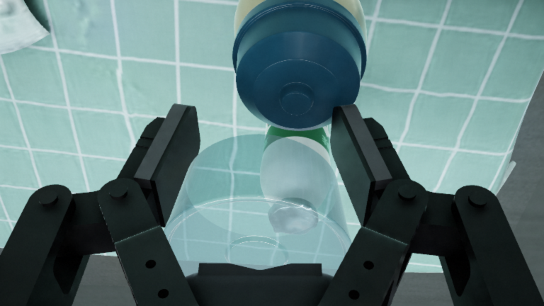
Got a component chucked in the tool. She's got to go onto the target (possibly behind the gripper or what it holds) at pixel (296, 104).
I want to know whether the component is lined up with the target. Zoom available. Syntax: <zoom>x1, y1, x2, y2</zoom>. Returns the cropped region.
<zoom>110, 0, 360, 250</zoom>
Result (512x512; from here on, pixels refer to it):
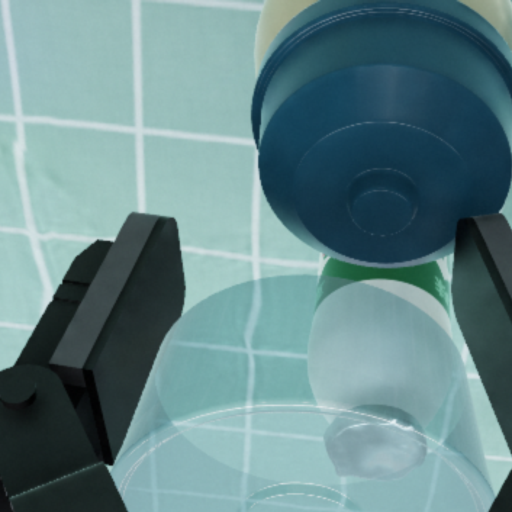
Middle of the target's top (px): (382, 213)
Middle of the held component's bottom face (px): (310, 389)
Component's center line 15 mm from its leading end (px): (305, 467)
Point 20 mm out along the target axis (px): (378, 299)
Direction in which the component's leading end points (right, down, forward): [0.04, -0.70, 0.72]

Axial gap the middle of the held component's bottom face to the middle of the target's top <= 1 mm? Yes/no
No
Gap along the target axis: 27.2 mm
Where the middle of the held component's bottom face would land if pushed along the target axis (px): (323, 269)

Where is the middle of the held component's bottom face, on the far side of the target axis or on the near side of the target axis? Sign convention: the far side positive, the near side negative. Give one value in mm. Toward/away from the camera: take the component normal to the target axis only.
13.3

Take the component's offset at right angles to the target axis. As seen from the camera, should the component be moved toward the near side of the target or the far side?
near

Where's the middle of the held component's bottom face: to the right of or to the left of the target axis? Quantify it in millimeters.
9.1 mm left

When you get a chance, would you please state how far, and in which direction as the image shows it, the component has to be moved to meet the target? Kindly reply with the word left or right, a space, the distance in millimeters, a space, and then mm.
right 9.1 mm

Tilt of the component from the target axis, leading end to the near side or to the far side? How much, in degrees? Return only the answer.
1 deg to the far side

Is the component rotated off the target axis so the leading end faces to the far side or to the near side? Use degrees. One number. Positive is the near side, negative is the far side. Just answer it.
-1

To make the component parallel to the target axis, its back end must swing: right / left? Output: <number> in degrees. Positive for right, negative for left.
-1
